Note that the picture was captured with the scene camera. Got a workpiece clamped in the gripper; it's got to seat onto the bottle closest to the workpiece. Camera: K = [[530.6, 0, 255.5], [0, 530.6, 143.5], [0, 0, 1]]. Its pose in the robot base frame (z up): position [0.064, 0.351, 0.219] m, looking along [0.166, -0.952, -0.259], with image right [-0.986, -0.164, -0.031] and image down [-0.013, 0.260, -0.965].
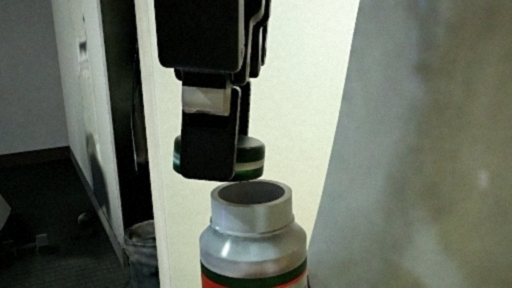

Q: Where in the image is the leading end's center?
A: (218, 170)
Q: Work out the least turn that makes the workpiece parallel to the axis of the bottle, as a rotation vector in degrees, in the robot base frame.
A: [-6, 6, 0]
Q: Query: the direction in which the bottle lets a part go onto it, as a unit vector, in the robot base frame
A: [0.00, 0.00, -1.00]
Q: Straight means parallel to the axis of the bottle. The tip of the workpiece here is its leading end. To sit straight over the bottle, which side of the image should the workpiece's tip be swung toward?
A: Right
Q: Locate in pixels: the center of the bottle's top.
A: (251, 192)
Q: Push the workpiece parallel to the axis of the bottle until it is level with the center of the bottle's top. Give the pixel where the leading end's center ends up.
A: (219, 199)
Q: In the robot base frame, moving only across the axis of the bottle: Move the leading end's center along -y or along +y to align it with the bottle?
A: -y
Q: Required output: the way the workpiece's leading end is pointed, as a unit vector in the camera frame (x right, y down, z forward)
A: [-0.08, 0.98, 0.18]
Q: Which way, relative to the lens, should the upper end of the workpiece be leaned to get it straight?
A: Toward the lens
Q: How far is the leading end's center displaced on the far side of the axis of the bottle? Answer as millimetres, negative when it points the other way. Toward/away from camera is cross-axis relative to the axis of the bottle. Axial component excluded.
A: -7.3
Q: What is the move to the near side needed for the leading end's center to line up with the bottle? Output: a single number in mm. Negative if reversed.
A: -7.3
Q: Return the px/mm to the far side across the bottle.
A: 0.8
